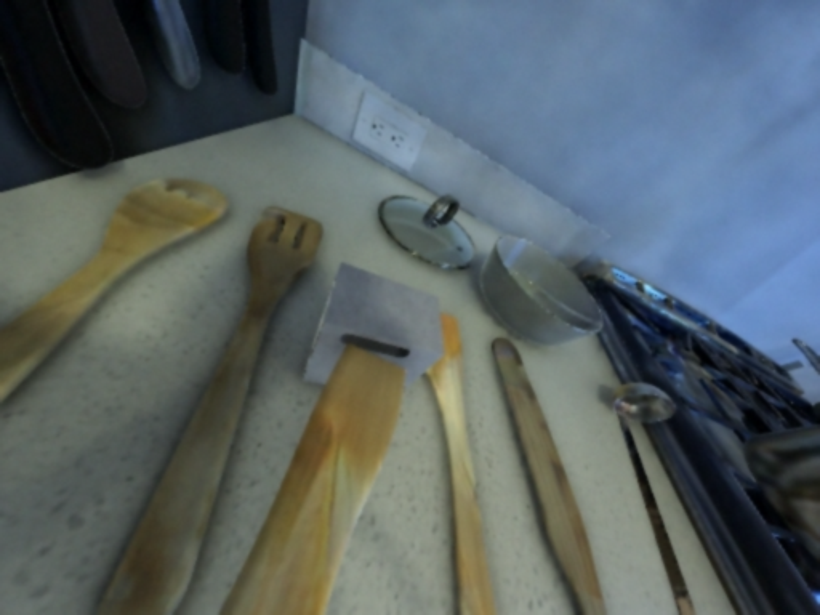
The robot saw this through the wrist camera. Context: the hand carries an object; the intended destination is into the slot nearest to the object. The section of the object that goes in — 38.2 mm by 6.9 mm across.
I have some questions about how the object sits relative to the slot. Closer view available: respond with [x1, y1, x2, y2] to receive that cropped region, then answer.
[100, 165, 550, 615]
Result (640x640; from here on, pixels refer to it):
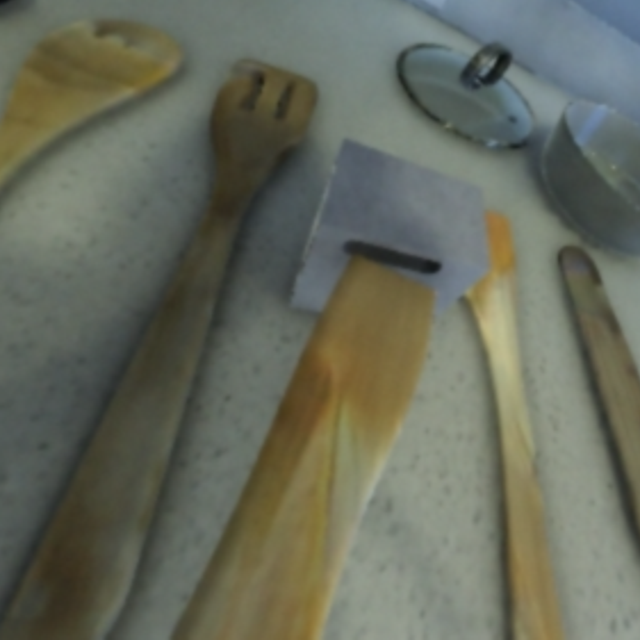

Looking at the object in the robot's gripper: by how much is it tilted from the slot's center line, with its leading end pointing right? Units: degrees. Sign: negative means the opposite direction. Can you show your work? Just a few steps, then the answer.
Leading end at [394, 274]
50 mm back along its center line: [363, 380]
If it were straight, that would be at [379, 415]
The difference has a component of 18.7 px left
At about 3.41 px/mm, that's 18.7 / 3.41 = 5.5 mm
Its back end leans asin(5.5 / 50) = 6° that way, so its leading end points right
So: 6

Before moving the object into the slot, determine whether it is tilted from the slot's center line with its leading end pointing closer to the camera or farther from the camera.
Farther

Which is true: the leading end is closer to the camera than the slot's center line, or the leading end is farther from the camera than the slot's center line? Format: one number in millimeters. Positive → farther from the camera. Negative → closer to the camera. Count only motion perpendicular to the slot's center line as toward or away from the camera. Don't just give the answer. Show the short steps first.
Leading end at [394, 274], slot at [393, 258]
Gap along the axis ≈ 6.0 mm
Pushed straight in, it lands at [396, 262]
Its miss has a component of 3.7 px farther from the camera
Scale that way ≈ 1.29 px/mm
Offset = 3.7 / 1.29 = 2.9 mm
So: 2.9

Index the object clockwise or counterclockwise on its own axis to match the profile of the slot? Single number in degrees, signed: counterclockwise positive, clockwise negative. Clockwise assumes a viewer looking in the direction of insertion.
1

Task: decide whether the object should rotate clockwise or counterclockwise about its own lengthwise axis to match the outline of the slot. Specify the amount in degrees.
Counterclockwise, 1°
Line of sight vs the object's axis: 37°
